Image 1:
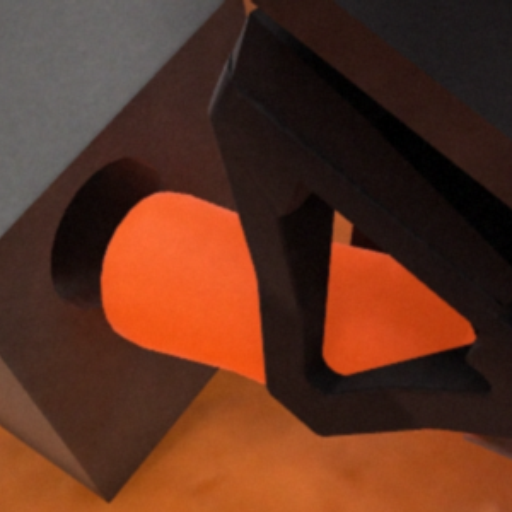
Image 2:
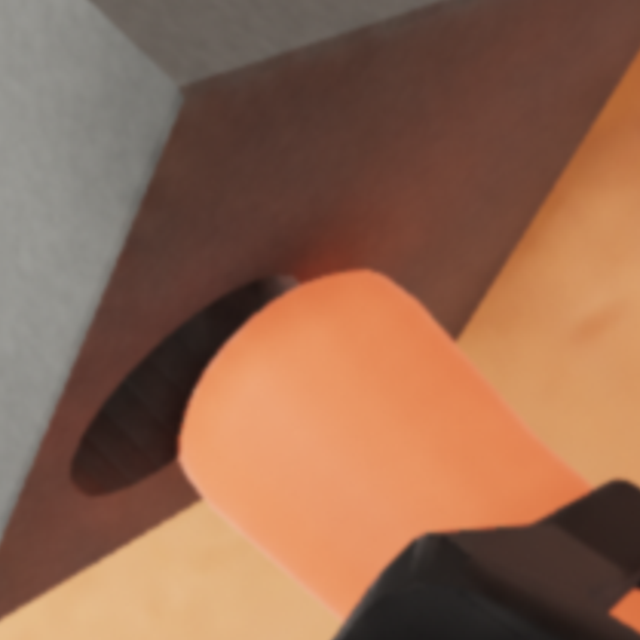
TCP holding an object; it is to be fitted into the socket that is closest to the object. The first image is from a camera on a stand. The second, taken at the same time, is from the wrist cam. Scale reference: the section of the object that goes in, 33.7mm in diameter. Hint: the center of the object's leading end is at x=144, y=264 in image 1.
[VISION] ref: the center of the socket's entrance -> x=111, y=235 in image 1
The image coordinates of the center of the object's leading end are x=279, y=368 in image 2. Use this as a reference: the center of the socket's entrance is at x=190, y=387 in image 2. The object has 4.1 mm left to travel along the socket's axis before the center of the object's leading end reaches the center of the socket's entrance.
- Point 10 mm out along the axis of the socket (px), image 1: x=145, y=254
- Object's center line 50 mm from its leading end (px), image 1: x=345, y=329
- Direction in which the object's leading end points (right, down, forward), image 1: [-0.79, -0.28, 0.55]
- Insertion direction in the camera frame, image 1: [-0.75, -0.43, 0.50]
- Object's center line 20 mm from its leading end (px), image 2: x=391, y=478
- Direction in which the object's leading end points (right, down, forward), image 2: [-0.69, -0.63, 0.34]
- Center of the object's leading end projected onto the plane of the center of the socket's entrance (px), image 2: x=256, y=344
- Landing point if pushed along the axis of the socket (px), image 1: x=130, y=256
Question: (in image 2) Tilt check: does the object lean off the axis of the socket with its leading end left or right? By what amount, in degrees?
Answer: 0°
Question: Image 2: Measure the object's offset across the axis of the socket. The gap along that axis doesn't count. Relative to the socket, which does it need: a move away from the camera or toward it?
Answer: toward
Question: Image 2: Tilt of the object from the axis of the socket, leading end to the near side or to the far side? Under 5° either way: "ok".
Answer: Far side
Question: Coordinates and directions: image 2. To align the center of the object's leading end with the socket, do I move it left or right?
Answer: Left
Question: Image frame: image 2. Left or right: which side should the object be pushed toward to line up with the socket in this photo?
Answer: left
